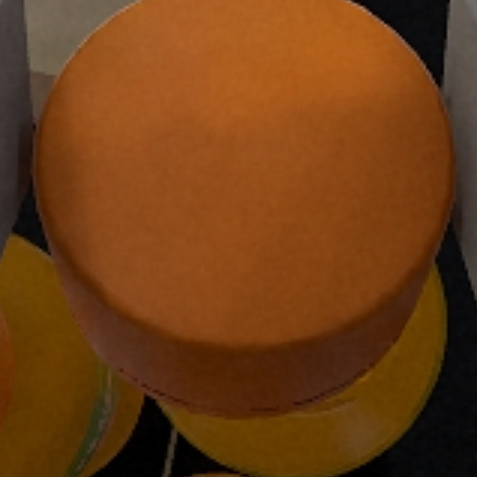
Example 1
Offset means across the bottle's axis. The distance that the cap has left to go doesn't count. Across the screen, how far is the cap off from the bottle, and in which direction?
8.5 mm to the left

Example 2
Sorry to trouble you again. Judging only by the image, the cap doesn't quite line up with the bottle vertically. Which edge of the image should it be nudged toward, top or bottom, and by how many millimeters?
Bottom, 2.1 mm

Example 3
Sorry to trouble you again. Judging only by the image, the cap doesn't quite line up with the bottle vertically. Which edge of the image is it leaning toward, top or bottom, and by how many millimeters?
Top, 2.1 mm

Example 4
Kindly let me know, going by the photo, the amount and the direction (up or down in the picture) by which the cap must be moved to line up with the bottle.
Down, 2.1 mm

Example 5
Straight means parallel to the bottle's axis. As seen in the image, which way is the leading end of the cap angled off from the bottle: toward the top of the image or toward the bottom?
bottom
